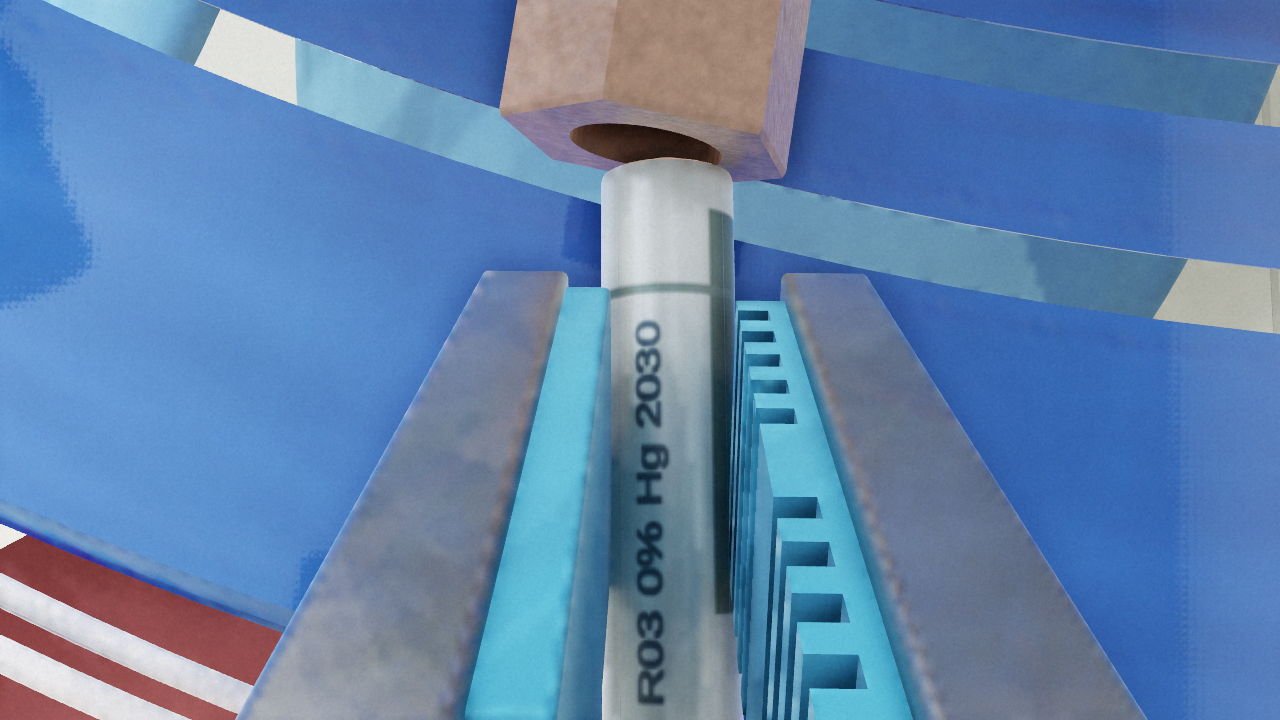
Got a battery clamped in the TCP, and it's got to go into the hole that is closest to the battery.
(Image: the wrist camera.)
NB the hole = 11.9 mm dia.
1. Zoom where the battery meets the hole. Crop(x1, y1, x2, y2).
crop(250, 20, 830, 600)
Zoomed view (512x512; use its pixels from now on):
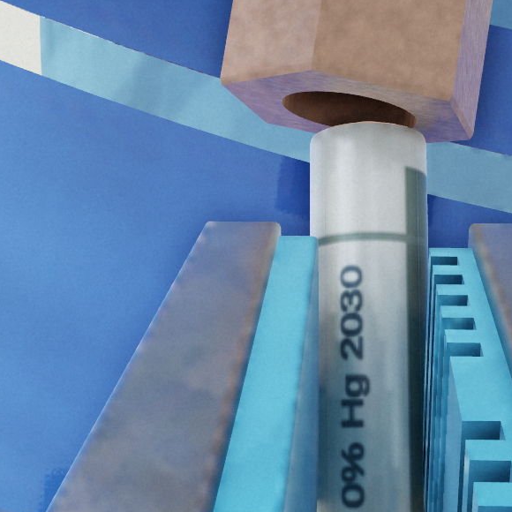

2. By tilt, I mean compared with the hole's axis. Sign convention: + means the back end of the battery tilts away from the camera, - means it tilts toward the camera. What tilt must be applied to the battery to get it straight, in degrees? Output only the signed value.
+4.4

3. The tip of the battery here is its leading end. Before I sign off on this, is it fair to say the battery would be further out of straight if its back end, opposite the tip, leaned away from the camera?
No

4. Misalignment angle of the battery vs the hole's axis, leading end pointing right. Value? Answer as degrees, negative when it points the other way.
-9.0

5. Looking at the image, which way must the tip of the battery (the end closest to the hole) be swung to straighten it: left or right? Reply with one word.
right

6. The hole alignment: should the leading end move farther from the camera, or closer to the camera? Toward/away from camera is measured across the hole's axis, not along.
Closer

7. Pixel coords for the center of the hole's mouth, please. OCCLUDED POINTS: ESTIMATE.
[349, 113]

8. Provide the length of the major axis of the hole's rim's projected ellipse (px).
136

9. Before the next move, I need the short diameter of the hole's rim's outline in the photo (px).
35

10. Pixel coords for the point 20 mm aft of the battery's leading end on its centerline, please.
[370, 350]

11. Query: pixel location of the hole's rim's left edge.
[281, 102]

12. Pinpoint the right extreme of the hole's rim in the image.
[417, 123]

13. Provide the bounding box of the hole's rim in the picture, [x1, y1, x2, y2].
[282, 91, 417, 132]

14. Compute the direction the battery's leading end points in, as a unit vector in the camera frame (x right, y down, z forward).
[-0.01, -0.99, 0.15]

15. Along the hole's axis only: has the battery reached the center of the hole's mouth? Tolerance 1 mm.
Yes

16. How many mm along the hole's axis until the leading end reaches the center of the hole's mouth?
1 mm

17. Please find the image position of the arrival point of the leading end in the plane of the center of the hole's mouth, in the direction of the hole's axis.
[368, 121]
